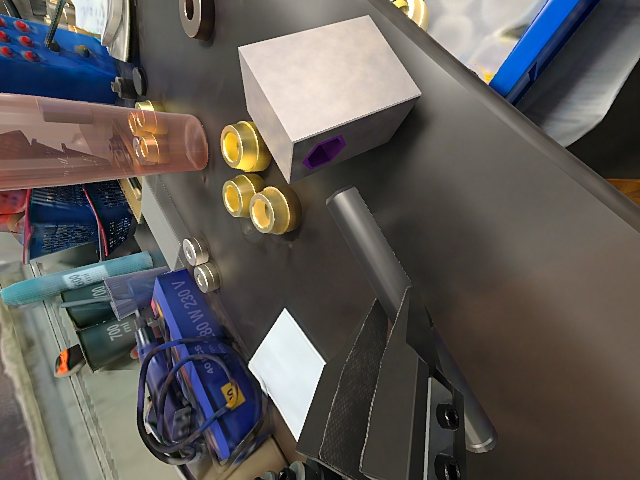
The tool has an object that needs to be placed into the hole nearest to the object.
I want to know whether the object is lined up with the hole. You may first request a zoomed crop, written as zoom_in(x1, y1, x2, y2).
zoom_in(220, 80, 470, 330)
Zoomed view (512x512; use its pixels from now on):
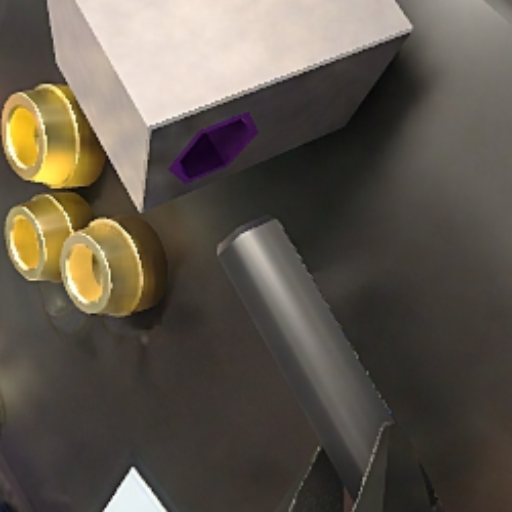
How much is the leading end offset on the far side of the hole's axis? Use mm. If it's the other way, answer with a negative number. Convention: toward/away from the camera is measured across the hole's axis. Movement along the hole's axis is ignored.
0.0
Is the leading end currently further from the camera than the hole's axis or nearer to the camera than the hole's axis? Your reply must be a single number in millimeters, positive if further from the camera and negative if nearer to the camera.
0.0
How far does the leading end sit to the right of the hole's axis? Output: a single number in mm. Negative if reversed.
-3.2
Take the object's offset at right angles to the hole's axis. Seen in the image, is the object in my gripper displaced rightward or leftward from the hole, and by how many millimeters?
Leftward, 3.2 mm
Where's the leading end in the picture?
(245, 232)
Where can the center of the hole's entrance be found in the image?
(214, 150)
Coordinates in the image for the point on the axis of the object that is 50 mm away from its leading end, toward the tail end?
(362, 438)
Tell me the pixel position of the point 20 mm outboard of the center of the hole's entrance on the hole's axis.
(258, 225)
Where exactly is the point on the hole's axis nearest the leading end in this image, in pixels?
(258, 225)
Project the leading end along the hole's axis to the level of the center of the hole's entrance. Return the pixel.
(202, 158)
